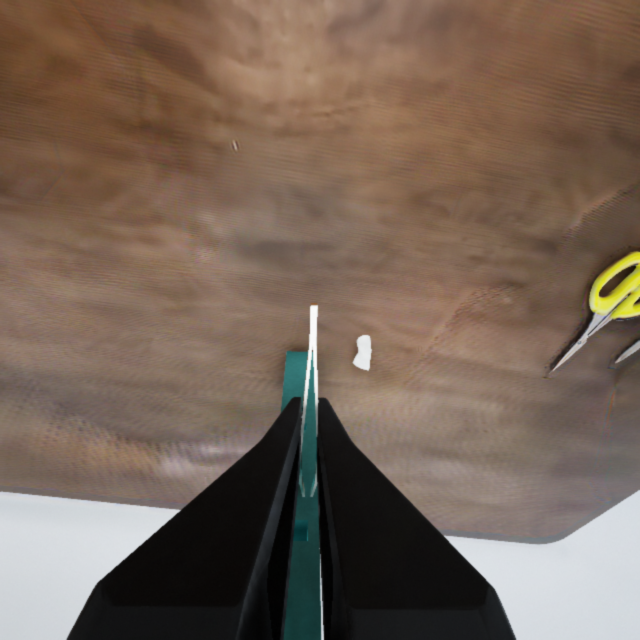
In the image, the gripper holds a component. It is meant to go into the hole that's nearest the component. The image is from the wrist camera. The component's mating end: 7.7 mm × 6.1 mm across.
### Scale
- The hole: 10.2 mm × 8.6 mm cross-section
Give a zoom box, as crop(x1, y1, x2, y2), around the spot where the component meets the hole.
crop(240, 440, 370, 570)
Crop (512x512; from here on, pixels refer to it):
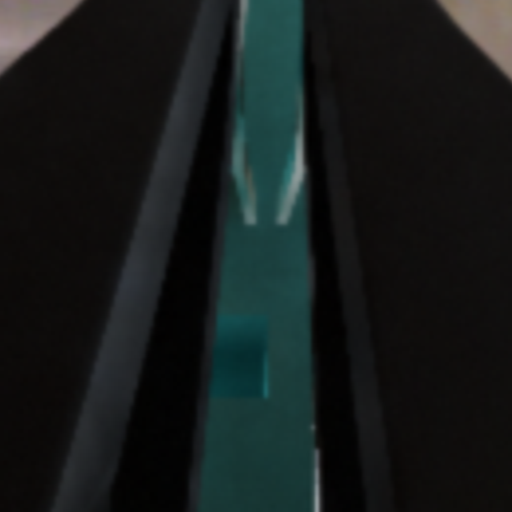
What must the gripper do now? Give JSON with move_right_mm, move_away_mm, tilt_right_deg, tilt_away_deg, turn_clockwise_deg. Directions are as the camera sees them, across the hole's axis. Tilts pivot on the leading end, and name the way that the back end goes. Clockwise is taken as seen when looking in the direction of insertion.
{"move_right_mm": -4.1, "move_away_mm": -1.8, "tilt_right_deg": 1, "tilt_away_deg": -11, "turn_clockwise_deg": 0}
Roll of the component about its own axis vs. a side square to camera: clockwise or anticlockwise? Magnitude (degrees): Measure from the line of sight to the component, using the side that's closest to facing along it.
anticlockwise, 1°
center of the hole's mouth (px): [223, 354]
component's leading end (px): [267, 211]
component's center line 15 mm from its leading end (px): [270, 106]
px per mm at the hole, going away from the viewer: 9.8
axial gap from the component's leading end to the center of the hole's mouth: 29 mm
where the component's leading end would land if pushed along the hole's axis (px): [260, 337]
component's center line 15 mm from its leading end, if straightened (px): [271, 132]
